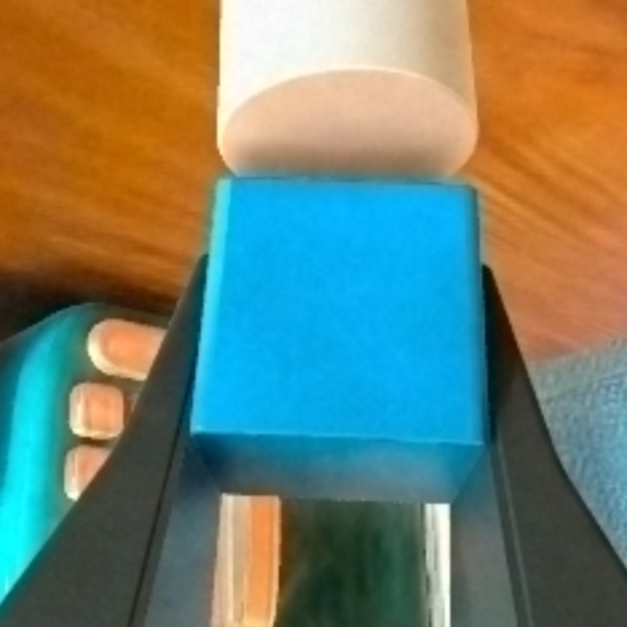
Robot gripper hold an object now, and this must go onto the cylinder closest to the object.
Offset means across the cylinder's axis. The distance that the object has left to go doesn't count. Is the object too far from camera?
Yes
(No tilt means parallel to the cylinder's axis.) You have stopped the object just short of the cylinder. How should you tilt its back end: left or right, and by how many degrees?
Right, 3.3°
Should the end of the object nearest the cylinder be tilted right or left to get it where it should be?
left
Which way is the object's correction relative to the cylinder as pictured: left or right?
Right
